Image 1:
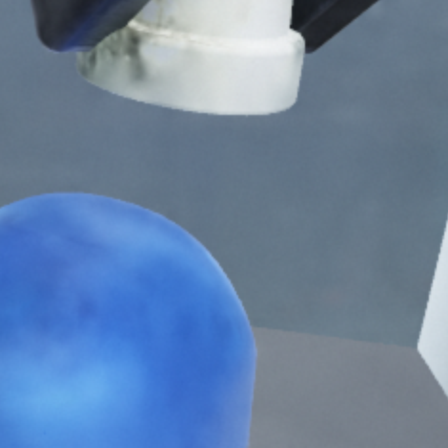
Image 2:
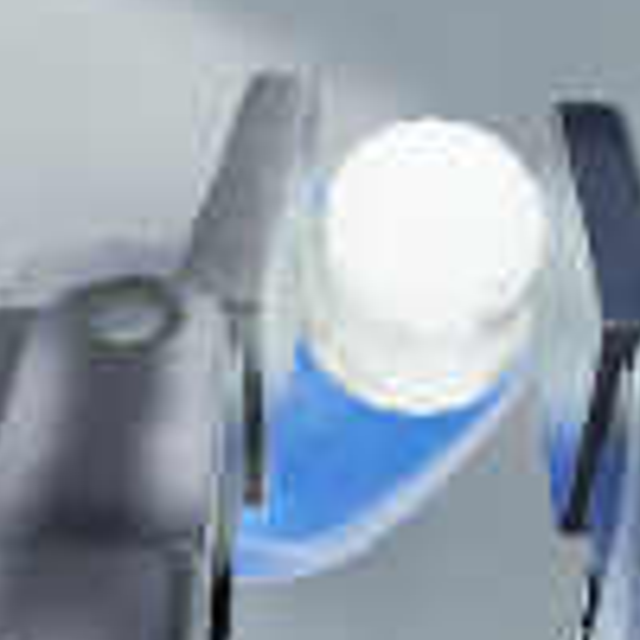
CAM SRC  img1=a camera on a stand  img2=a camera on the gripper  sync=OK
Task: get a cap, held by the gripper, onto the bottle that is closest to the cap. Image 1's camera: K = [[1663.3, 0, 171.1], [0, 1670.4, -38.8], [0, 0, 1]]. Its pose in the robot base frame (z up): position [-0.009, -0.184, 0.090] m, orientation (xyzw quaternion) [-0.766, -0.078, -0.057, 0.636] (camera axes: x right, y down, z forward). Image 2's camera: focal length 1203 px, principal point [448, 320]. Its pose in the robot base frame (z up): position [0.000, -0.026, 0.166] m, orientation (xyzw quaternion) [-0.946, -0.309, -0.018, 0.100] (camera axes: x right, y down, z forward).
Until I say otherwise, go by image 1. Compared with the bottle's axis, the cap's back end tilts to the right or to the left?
left
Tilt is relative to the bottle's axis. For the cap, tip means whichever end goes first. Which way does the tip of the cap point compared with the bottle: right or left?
Right
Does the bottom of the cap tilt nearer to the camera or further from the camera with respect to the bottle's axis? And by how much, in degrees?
2 deg nearer
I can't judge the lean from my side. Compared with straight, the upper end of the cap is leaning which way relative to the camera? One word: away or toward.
away
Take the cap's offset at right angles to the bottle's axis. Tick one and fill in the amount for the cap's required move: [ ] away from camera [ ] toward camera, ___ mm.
Toward camera, 9.0 mm
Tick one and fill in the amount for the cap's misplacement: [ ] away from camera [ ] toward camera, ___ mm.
Away from camera, 9.0 mm
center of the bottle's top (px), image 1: [92, 210]
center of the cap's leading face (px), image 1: [185, 84]
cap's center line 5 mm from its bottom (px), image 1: [191, 41]
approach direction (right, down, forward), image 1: [-0.19, 0.96, 0.18]
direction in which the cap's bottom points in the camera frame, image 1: [-0.15, 0.98, 0.16]
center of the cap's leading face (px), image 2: [418, 294]
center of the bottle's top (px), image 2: [311, 342]
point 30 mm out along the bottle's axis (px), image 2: [306, 288]
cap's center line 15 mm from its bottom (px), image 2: [427, 255]
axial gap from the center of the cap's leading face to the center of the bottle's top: 13.7 mm
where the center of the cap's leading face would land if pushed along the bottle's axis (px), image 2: [409, 317]
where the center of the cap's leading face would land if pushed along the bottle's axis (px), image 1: [163, 197]
